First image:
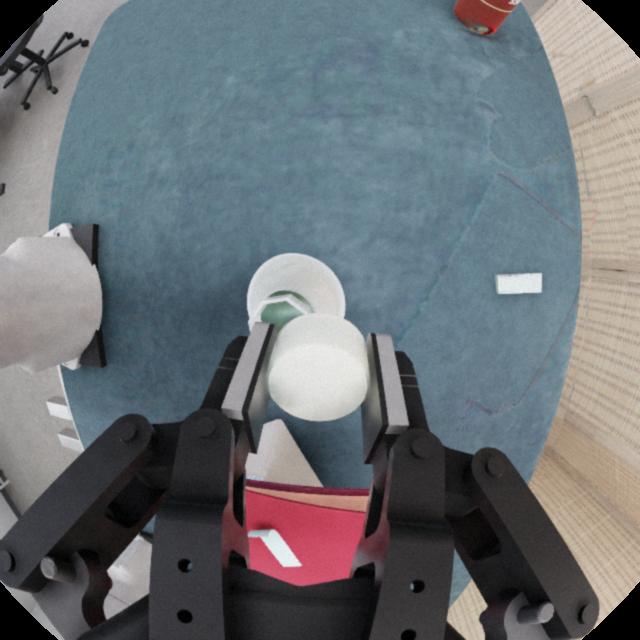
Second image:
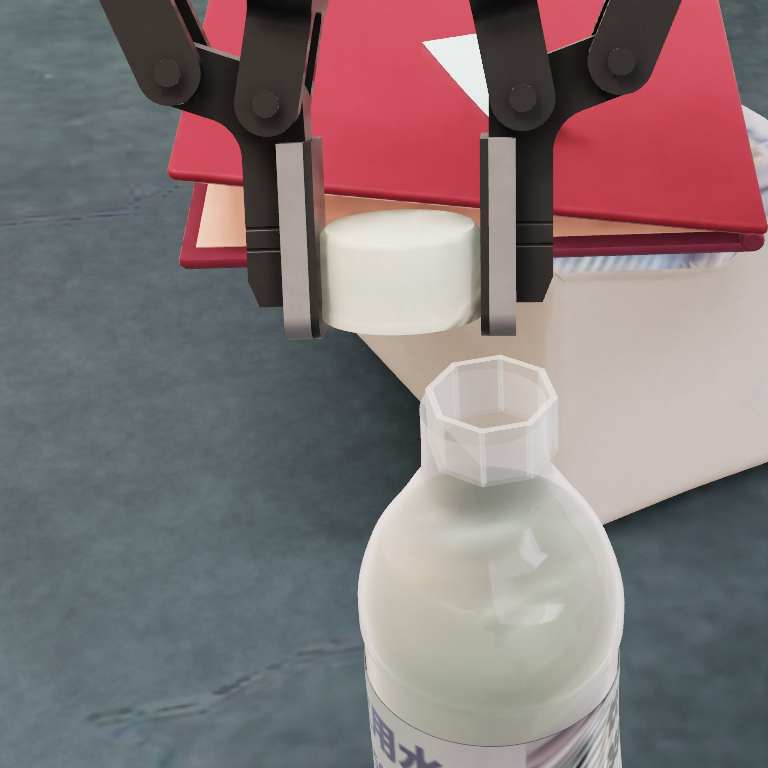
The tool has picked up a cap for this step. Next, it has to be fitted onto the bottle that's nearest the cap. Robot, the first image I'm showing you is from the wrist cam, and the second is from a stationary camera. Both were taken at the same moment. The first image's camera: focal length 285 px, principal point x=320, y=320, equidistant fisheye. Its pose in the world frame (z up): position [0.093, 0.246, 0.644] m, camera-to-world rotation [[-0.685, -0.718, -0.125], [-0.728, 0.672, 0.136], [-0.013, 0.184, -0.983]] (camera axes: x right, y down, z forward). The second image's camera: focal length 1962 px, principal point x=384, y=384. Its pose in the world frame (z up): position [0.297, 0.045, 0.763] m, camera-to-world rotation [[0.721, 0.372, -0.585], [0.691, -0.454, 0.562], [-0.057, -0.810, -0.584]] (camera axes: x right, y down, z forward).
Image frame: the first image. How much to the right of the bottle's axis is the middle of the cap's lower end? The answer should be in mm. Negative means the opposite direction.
+16.2

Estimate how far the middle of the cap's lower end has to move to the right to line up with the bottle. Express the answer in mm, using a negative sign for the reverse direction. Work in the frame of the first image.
-16.2

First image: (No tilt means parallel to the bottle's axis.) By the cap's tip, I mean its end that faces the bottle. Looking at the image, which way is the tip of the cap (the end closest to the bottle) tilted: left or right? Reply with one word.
right

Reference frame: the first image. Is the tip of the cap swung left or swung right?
It's swung right.

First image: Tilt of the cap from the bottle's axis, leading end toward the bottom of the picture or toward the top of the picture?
up

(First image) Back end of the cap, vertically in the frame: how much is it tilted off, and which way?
18°, down

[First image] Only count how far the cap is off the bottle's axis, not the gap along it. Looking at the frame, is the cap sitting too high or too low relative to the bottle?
Too low

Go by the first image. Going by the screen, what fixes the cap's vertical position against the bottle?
Bring it higher
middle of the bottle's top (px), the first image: x=279, y=329
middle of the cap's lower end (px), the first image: x=319, y=354
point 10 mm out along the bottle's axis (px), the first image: x=275, y=335
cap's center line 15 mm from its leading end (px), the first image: x=317, y=384
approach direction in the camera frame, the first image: [0.01, -0.18, 0.98]
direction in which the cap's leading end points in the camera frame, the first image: [0.04, -0.48, 0.88]
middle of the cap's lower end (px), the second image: x=403, y=311
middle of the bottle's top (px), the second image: x=491, y=392
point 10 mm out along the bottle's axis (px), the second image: x=490, y=351
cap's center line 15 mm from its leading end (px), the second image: x=400, y=236
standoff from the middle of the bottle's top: 17.5 mm
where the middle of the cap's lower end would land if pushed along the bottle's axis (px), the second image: x=407, y=385
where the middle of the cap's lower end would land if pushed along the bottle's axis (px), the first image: x=320, y=341
